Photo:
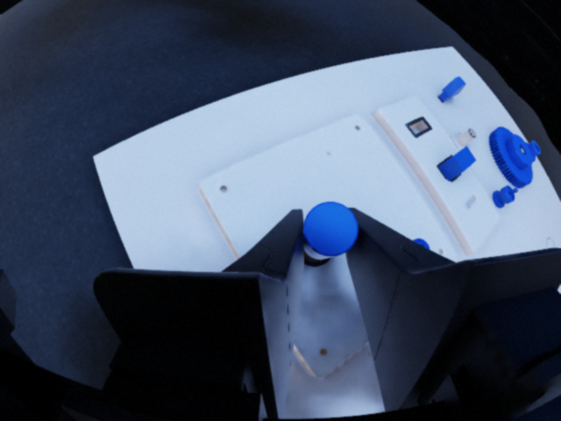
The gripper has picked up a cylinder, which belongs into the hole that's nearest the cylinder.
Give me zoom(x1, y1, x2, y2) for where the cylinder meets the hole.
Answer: zoom(250, 120, 420, 290)
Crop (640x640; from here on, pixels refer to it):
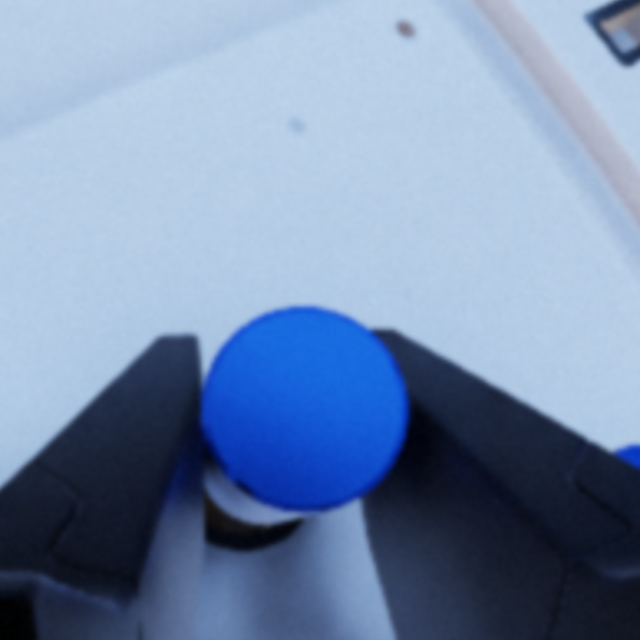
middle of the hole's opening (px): (238, 466)
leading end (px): (263, 458)
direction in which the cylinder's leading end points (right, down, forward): [0.08, 0.19, 0.98]
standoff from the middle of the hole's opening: 4.7 mm
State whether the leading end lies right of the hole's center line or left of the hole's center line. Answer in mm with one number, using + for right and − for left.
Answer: 1.8
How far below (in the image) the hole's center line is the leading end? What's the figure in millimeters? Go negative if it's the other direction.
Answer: 0.1
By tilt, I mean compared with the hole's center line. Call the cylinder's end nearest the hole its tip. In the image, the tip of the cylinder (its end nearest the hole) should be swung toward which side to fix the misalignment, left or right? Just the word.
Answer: left
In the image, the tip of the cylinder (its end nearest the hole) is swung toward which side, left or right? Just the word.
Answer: right
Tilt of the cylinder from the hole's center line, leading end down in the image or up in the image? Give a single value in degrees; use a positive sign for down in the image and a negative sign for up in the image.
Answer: -9
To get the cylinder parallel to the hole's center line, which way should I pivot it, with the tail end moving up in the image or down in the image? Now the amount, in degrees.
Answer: up, 9°
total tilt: 18°
